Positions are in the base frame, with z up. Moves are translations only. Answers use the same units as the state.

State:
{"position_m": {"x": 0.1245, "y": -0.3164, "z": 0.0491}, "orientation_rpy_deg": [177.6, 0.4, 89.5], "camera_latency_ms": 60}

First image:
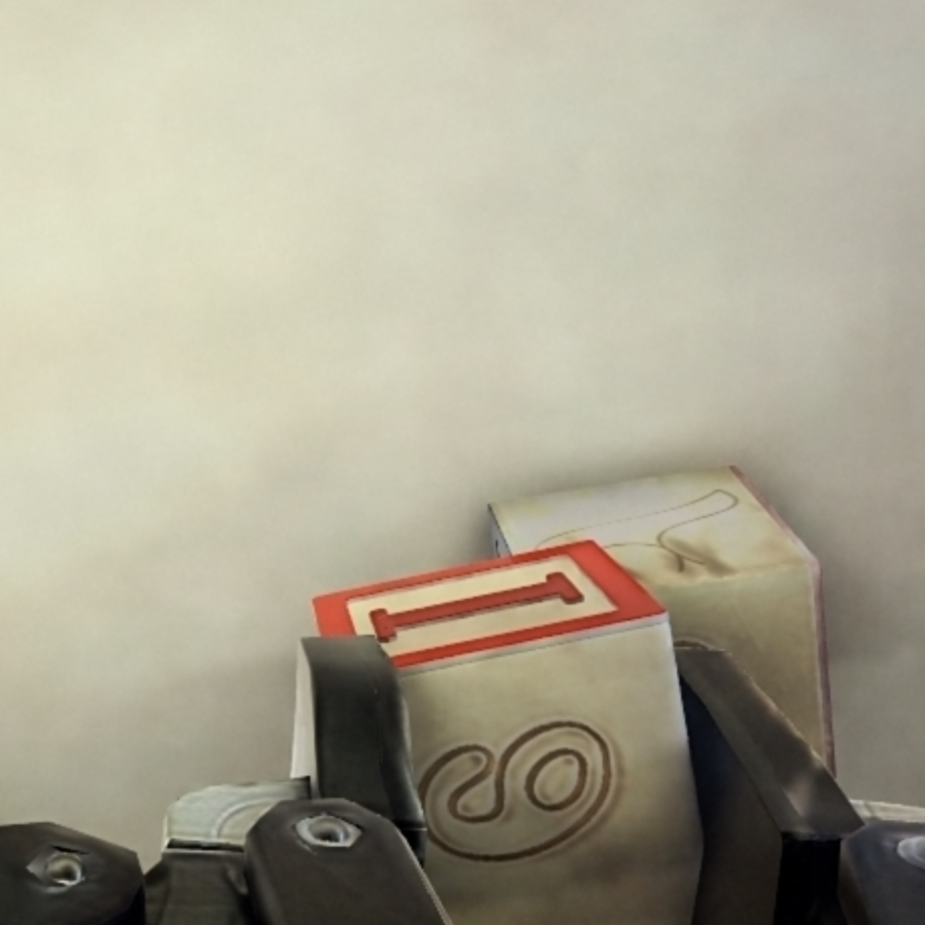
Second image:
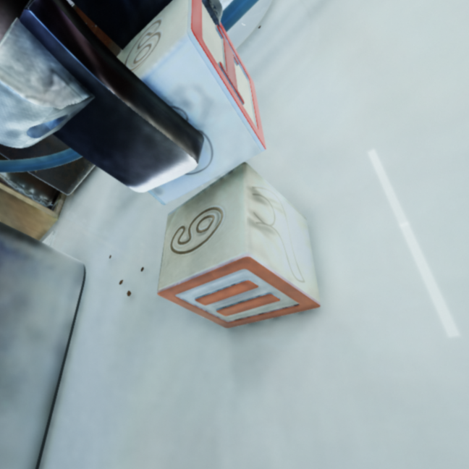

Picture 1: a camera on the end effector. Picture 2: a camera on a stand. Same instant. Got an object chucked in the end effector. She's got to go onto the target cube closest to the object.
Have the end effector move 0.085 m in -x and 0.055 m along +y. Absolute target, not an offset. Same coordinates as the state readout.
{"x": 0.0395, "y": -0.2614, "z": 0.0491}
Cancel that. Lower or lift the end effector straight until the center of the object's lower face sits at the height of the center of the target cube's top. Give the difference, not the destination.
{"x": 0.0000, "y": 0.0000, "z": -0.0056}
